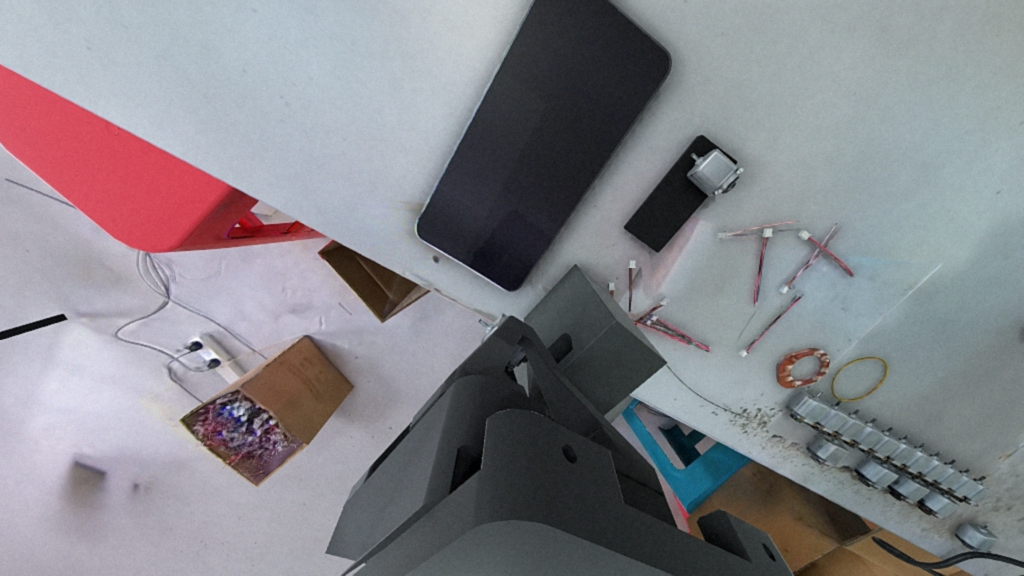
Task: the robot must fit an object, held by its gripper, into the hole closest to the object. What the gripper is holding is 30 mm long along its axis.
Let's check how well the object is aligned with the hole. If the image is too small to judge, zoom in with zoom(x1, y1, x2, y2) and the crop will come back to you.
zoom(460, 290, 620, 450)
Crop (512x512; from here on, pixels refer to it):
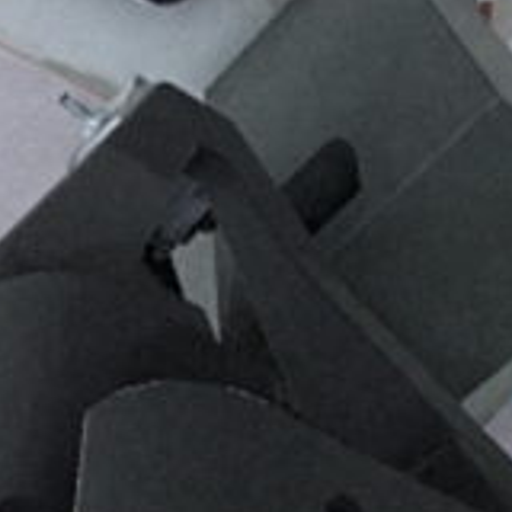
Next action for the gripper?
Swing the object's tail end 5° toward the viewer, pivoting on its leading end. Shift the object 9.3 mm toward the top of the picture. Then guide it straight in.
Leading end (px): (220, 212)
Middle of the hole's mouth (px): (306, 200)
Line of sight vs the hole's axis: 64°
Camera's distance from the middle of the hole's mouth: 15.3 cm
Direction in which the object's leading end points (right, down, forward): [0.79, 0.60, 0.12]
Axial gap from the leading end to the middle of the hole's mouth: 10.2 mm
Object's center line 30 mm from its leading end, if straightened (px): (65, 98)
